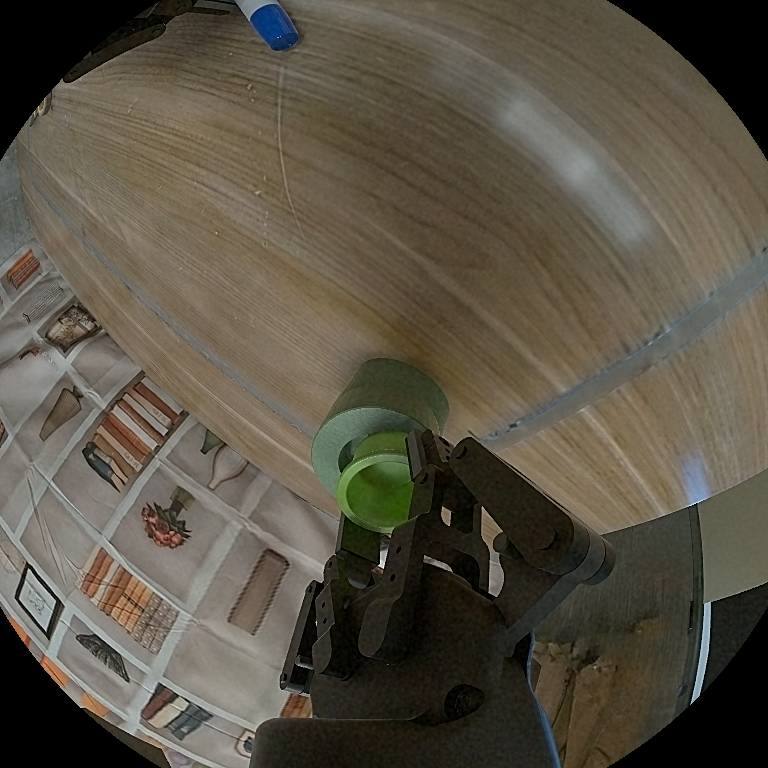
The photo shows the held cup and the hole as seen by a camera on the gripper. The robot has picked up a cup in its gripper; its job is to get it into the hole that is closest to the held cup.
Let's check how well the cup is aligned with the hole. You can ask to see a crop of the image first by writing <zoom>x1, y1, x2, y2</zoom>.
<zoom>330, 370, 510, 550</zoom>
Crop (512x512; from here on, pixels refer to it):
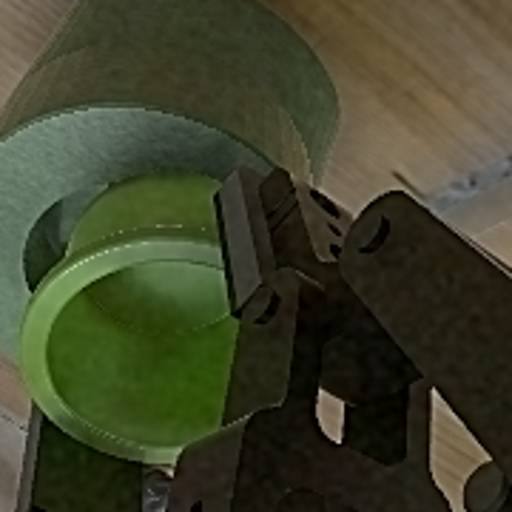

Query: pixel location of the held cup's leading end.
(168, 255)

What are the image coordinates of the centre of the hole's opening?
(129, 275)

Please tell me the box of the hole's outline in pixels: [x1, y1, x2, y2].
[23, 183, 238, 354]

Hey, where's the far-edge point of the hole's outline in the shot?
(117, 352)

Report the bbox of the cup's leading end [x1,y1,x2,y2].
[70, 168, 266, 331]

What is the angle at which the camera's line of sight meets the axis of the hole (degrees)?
38

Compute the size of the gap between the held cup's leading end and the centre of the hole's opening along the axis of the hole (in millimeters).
5

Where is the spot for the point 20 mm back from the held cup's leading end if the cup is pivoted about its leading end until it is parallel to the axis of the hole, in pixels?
(159, 317)

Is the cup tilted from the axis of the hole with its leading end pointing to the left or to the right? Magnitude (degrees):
4° left

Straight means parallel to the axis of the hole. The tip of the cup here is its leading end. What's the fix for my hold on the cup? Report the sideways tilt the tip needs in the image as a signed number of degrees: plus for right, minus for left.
4°

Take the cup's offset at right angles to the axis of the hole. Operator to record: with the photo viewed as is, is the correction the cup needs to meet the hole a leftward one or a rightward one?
Leftward

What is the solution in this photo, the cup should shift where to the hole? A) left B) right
A

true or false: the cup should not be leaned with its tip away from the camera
true

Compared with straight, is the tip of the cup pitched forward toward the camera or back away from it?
The tip is pitched back away from the camera.

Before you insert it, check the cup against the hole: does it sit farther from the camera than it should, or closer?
Closer

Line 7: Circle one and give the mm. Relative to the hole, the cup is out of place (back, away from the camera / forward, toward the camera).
Forward, toward the camera, 11 mm
